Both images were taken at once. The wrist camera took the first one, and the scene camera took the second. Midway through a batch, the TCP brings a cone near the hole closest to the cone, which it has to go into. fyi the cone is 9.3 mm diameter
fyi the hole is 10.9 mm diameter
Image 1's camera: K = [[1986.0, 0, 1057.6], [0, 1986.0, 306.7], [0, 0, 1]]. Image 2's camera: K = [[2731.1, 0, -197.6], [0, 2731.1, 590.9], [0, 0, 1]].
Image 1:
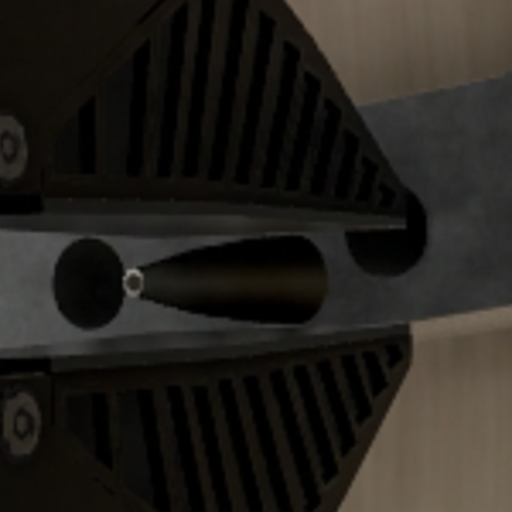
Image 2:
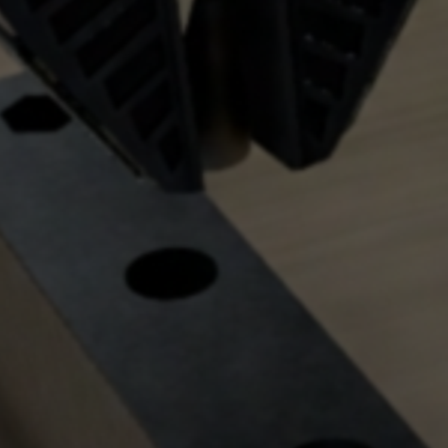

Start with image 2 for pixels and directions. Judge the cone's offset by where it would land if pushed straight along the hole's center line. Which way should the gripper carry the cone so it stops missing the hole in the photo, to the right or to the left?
It should carry it to the left.
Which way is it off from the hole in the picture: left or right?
Right
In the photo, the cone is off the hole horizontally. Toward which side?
The right side
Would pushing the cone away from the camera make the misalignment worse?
Yes
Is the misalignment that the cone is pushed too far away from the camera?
Yes
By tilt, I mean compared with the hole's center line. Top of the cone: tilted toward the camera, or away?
Toward
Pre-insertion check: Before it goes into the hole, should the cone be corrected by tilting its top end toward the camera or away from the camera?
Its top end should be tilted 5° away from the camera.
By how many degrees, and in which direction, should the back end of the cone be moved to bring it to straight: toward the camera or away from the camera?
5°, away from the camera
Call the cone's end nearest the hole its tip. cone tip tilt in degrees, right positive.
-2
